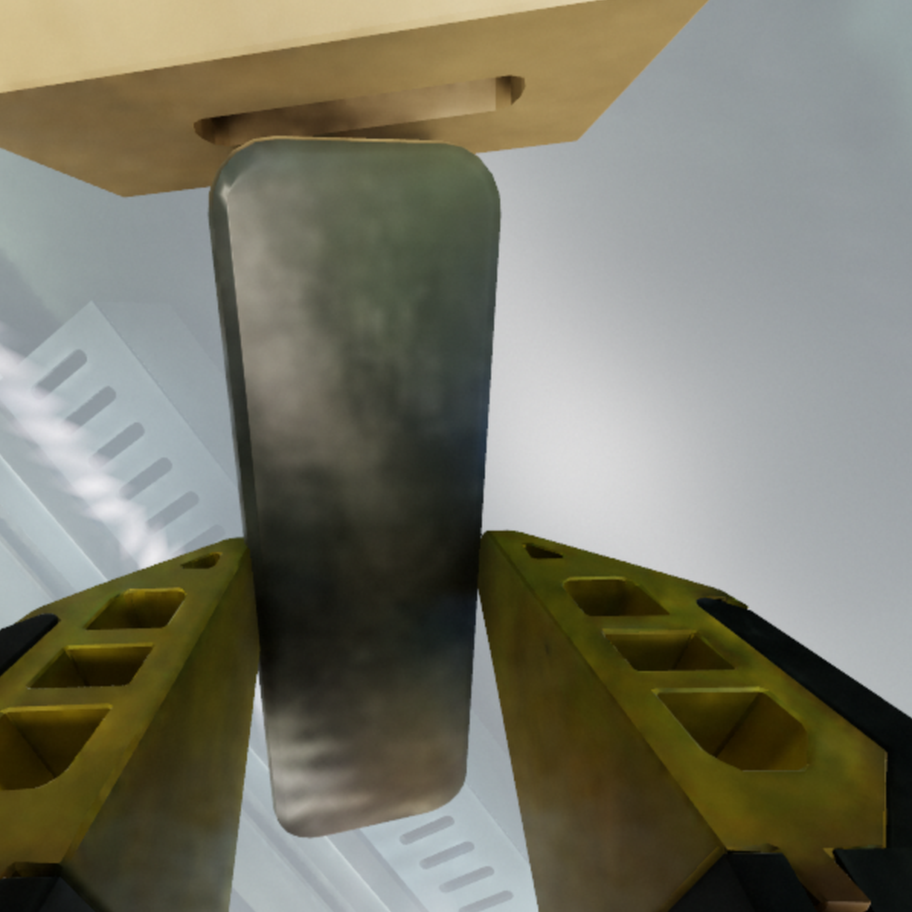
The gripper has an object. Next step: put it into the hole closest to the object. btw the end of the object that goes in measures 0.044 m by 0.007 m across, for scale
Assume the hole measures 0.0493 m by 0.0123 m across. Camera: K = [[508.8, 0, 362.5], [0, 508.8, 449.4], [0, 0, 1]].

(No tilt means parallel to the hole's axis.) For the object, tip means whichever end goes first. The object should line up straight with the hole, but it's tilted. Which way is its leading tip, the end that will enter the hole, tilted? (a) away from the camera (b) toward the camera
b
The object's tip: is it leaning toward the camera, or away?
toward
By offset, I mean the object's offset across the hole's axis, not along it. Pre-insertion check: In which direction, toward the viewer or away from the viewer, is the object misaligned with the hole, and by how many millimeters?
Toward the viewer, 5 mm
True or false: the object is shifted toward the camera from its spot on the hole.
True
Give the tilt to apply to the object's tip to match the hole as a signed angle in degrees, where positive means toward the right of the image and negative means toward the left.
-3.9°
